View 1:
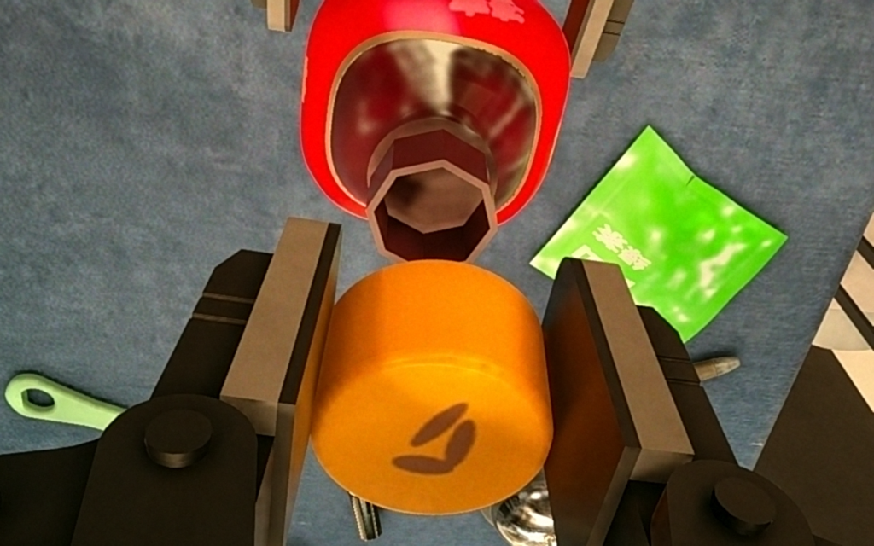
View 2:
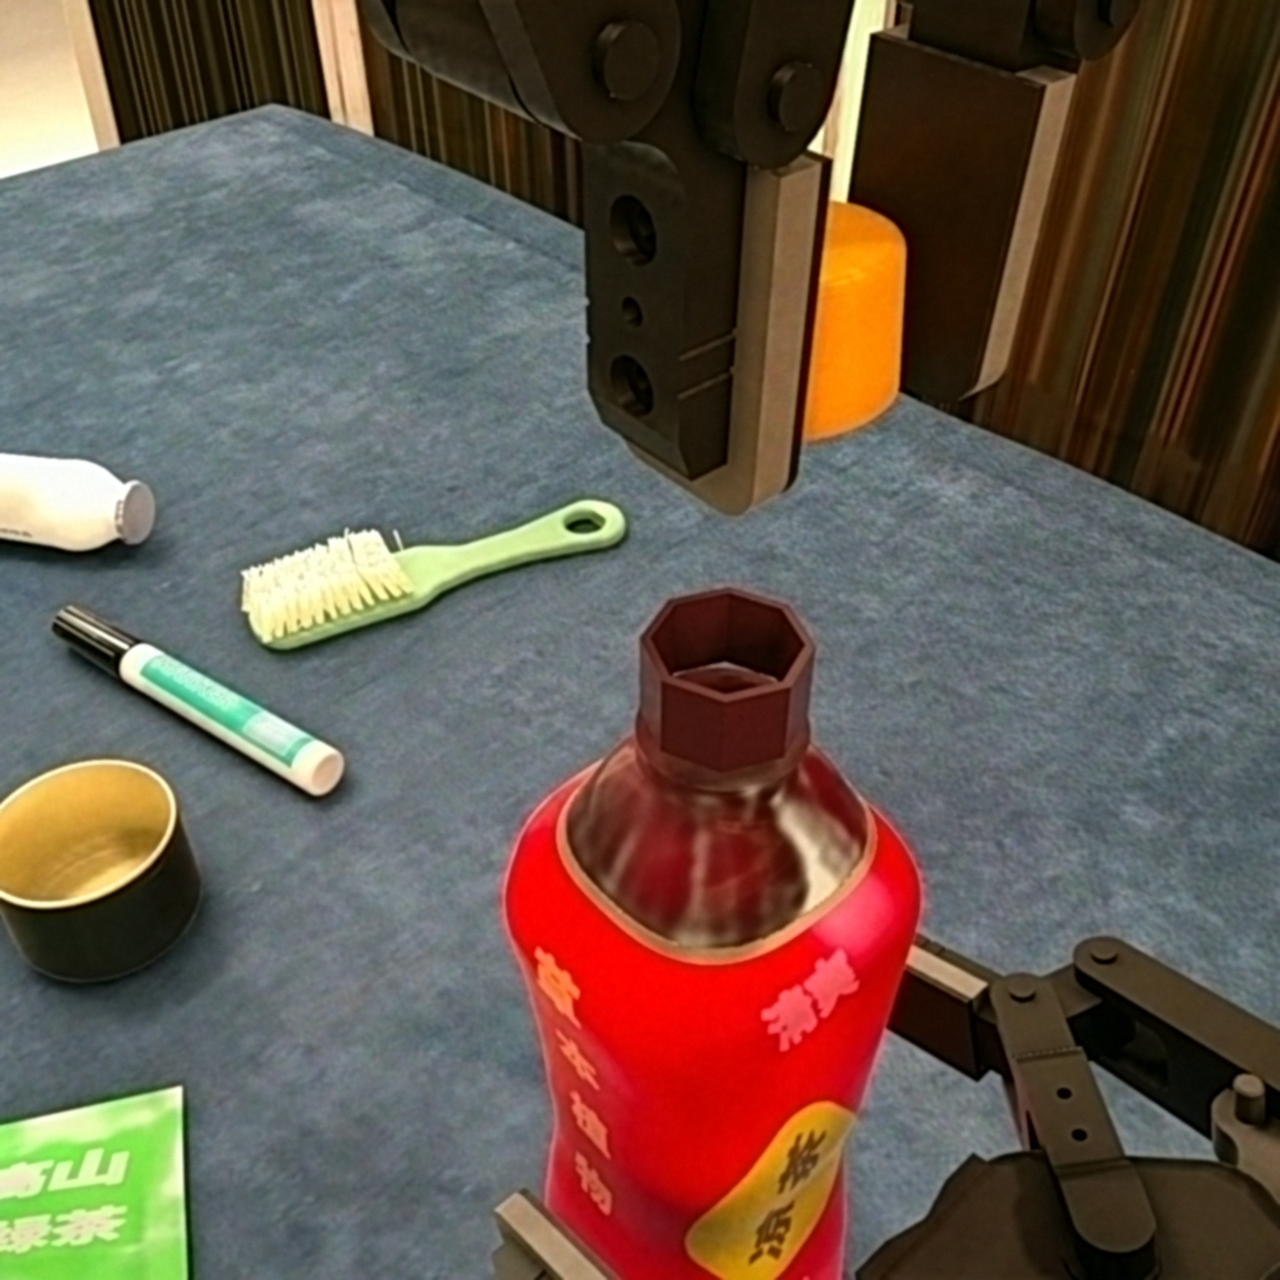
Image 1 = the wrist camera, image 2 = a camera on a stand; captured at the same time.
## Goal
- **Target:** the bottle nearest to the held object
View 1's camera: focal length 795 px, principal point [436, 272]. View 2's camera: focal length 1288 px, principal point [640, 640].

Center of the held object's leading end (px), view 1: [433, 345]
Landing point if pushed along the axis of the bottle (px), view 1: [433, 201]
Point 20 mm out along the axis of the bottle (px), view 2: [733, 527]
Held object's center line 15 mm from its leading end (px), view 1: [431, 427]
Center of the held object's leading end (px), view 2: [769, 383]
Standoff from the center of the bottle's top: 43.0 mm
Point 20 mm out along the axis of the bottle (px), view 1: [432, 278]
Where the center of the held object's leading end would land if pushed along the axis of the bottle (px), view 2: [749, 653]
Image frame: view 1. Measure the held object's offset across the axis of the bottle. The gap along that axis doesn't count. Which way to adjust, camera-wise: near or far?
Far.
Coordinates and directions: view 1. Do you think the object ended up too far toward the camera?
Yes
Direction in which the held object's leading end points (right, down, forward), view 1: [0.01, -0.61, 0.79]
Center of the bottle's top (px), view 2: [727, 641]
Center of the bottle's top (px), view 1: [432, 220]
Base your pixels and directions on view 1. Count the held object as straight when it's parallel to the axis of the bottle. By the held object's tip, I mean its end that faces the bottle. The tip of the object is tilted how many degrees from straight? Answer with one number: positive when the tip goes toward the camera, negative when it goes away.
+5°
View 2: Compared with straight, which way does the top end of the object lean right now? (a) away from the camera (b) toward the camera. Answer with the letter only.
a
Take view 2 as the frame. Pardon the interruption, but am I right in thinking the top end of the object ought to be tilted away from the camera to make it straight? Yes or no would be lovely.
No
